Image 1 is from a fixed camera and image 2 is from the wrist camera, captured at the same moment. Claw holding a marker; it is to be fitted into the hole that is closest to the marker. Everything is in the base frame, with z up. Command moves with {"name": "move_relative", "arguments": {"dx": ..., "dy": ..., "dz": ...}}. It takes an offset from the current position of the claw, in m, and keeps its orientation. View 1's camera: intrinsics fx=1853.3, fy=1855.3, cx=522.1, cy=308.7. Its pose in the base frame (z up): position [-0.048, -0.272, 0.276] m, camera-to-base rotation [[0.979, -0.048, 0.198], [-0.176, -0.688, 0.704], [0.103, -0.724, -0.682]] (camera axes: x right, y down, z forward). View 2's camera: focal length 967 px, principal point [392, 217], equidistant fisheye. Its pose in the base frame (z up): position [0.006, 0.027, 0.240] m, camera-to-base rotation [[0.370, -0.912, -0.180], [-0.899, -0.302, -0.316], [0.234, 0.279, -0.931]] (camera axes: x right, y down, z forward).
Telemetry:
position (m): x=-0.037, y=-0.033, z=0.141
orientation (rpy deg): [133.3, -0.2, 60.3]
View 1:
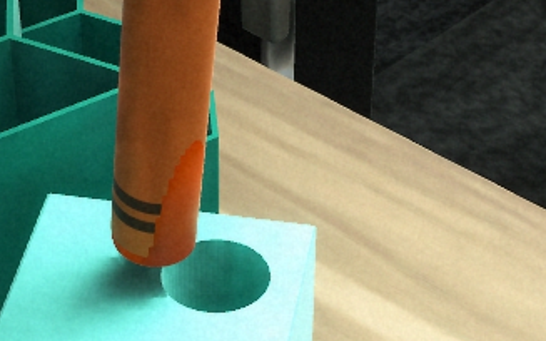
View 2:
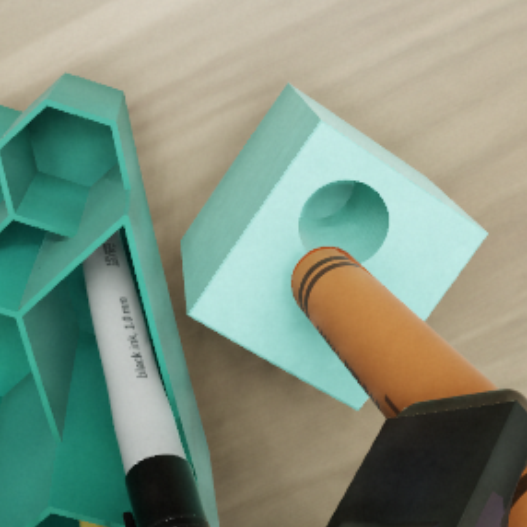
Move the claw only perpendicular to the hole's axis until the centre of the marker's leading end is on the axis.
{"name": "move_relative", "arguments": {"dx": 0.010, "dy": -0.002, "dz": 0.000}}
